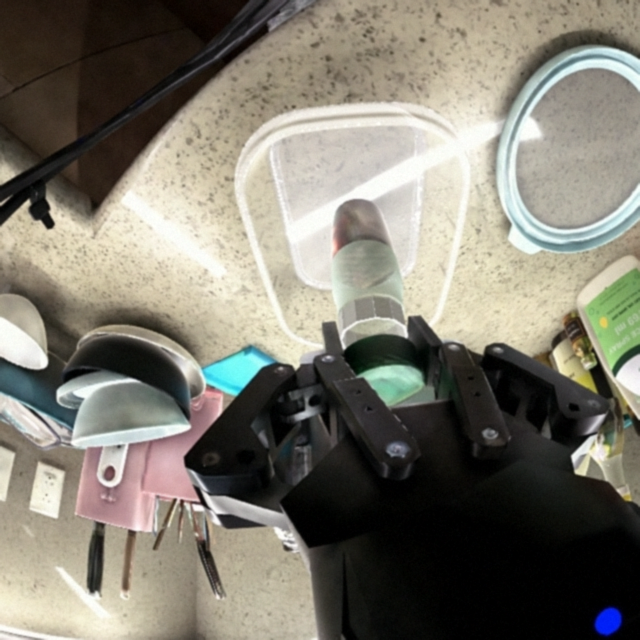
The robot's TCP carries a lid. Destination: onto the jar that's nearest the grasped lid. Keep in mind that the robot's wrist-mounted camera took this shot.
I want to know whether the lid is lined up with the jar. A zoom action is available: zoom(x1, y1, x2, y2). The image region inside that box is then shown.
zoom(310, 270, 430, 390)
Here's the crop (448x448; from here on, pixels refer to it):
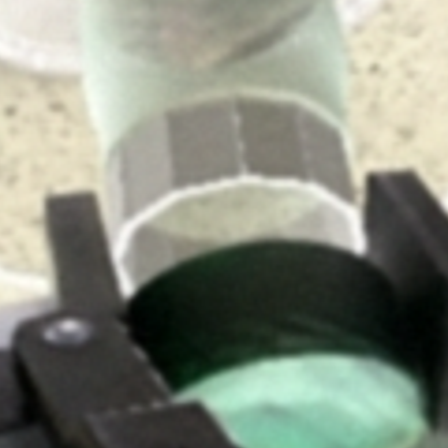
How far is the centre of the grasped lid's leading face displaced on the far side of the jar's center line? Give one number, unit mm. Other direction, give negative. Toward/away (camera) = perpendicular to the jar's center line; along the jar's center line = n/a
0
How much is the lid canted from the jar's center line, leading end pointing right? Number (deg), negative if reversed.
-4
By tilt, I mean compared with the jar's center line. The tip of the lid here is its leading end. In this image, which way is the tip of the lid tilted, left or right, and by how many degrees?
Left, 4 degrees
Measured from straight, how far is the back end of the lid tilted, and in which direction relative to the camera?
6°, toward the camera
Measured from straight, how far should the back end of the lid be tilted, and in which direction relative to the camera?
6°, away from the camera
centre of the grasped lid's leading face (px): (251, 339)
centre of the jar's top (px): (239, 255)
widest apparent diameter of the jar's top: 254 px
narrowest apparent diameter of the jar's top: 141 px
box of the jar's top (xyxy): [112, 176, 364, 321]
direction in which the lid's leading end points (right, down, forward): [-0.07, -0.72, 0.69]
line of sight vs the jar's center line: 57°
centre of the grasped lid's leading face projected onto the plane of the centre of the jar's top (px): (240, 256)
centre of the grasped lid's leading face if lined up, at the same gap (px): (249, 338)
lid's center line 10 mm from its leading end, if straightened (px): (259, 405)
